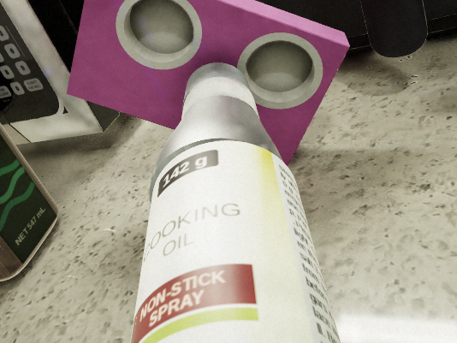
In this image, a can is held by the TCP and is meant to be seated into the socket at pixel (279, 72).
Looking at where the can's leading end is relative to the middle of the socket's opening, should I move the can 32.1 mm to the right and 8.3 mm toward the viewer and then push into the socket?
Not yet. Tilt the can's rear end 7° to the left, pivoting on its leading end. Then make that move, and guide it straight in.
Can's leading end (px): (217, 90)
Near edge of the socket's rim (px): (282, 39)
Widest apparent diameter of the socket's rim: 70 px
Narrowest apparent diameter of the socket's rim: 62 px
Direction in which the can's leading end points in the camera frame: [-0.02, -0.48, 0.88]
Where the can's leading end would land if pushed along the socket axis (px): (219, 82)
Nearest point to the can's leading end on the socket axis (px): (279, 80)
